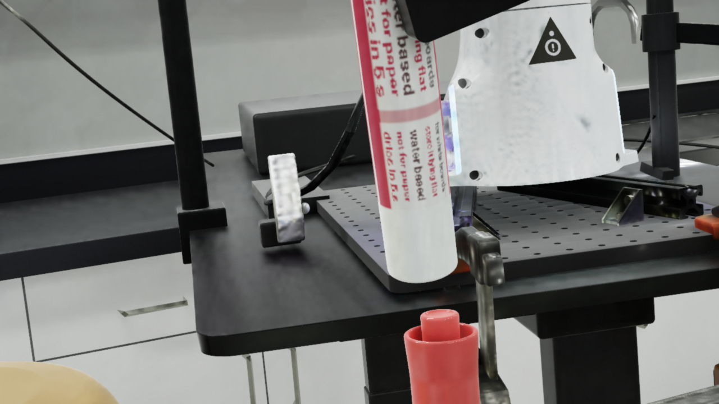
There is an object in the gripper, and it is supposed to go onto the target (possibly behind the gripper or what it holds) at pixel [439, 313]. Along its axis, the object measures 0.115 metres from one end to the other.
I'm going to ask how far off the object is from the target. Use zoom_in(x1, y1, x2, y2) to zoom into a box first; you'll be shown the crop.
zoom_in(270, 114, 560, 404)
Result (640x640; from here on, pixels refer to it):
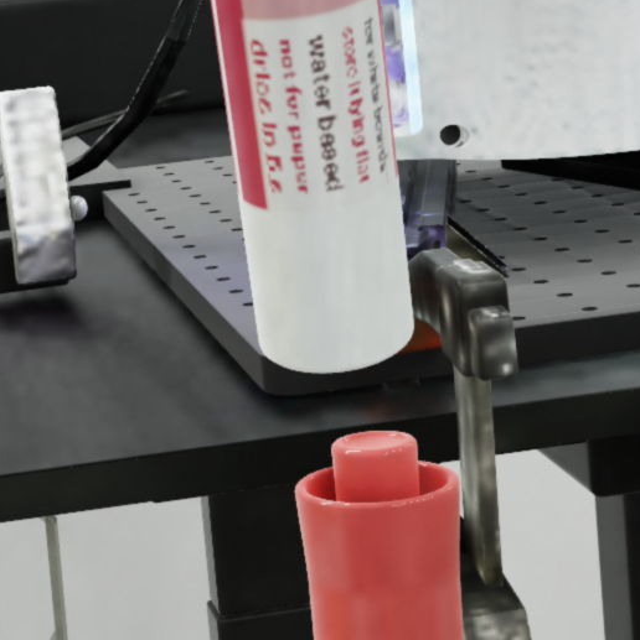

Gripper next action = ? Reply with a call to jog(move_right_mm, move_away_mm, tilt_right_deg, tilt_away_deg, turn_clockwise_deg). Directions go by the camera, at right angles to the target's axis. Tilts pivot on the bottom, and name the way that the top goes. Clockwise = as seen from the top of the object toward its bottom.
jog(3.2, 7.8, 2, 14, 0)
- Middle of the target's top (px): [373, 440]
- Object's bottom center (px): [337, 339]
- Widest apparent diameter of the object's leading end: 155 px
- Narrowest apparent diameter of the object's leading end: 70 px
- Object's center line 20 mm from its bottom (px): [316, 171]
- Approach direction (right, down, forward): [0.08, 0.99, 0.15]
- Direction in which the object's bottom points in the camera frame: [0.13, 0.91, 0.39]
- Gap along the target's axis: 13.7 mm
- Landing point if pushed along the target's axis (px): [346, 460]
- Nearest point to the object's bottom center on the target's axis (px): [364, 322]
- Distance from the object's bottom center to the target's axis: 8.4 mm
